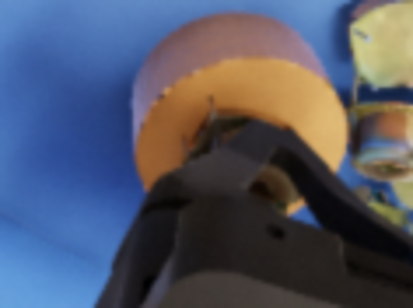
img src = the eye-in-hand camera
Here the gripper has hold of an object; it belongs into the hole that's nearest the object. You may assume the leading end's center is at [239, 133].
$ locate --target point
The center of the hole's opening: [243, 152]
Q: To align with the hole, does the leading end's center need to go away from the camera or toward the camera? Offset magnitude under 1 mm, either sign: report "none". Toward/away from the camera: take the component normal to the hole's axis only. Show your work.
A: Leading end at [239, 133], hole at [243, 152]
Gap along the axis ≈ 2.0 mm
Pushed straight in, it lands at [238, 129]
Its miss has a component of 23.7 px toward the camera
Scale that way ≈ 2.62 px/mm
Offset = 23.7 / 2.62 = 9.0 mm
Answer: Away
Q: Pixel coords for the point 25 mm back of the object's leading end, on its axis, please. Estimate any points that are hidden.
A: [252, 188]
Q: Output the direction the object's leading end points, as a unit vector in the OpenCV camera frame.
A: [-0.16, -0.43, 0.89]
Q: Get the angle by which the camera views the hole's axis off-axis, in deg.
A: 39 degrees
